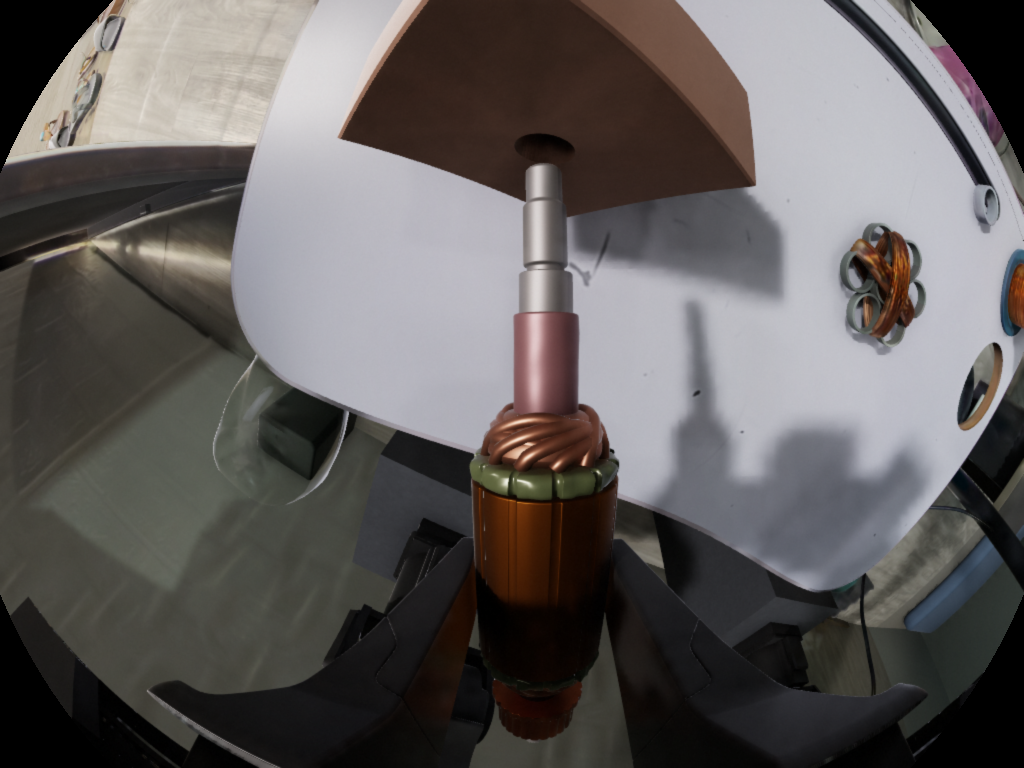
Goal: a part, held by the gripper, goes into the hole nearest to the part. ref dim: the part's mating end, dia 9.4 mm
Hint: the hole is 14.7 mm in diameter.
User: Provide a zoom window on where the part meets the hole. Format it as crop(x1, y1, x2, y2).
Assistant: crop(450, 40, 770, 360)
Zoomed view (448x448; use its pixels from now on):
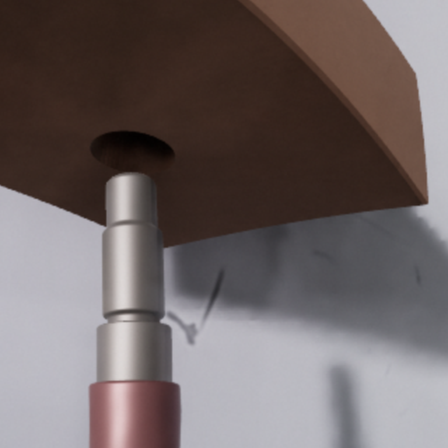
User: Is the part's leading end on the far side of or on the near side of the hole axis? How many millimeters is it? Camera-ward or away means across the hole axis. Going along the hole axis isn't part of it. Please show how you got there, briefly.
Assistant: Leading end at (130,180), hole at (132,153)
Gap along the axis ≈ 8.1 mm
Pushed straight in, it lands at (136,140)
Its miss has a component of 13.8 px to the near side
Scale that way ≈ 2.94 px/mm
Offset = 13.8 / 2.94 = 4.7 mm
Final answer: near side, 4.7 mm
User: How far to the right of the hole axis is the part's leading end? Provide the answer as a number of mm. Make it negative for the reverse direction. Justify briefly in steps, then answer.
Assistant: Leading end at (130,180), hole at (132,153)
Gap along the axis ≈ 8.1 mm
Pushed straight in, it lands at (136,140)
Its miss has a component of 2.1 px right
Scale that way ≈ 6.02 px/mm
Offset = 2.1 / 6.02 = 0.3 mm
Final answer: 0.3
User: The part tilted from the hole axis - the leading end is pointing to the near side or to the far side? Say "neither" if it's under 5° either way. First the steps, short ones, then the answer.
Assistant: If it were straight, the part would be seen about 62° from end-on
It's seen about 63° from end-on
Its rear end leans 63 - 62 = 1° to the far side, so its leading end points to the near side
Final answer: neither
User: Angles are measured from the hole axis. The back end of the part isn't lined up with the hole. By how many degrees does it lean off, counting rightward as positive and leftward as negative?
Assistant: +9°
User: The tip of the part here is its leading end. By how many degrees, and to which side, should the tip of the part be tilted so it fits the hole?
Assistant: 9° to the right
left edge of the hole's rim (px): (89,147)
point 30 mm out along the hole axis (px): (108,315)
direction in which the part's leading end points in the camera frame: [0.00, -1.00, -0.10]
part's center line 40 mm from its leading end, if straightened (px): (94,427)
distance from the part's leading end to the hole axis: 4.7 mm
